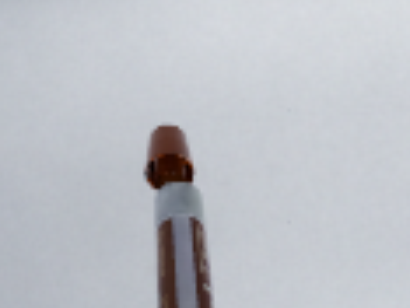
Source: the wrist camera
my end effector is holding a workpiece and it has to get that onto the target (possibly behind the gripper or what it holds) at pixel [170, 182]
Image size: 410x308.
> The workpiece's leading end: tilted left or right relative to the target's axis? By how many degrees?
0°
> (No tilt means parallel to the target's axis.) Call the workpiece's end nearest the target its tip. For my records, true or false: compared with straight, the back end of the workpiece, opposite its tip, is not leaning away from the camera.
False
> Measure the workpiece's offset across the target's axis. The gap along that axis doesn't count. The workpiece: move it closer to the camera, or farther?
Closer
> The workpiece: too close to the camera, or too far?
Too far
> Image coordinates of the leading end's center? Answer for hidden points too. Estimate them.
(178, 200)
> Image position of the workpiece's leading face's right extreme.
(203, 198)
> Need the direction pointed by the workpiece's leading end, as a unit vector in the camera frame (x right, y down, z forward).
[-0.08, -0.66, 0.74]
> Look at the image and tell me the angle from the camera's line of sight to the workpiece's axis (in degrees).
42°
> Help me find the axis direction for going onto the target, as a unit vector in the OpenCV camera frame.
[-0.09, -0.61, 0.79]
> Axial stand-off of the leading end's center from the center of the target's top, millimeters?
3.3 mm
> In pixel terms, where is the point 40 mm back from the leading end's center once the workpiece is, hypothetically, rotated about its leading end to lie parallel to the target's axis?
(185, 279)
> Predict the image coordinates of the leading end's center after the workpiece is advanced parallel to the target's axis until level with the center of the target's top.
(178, 194)
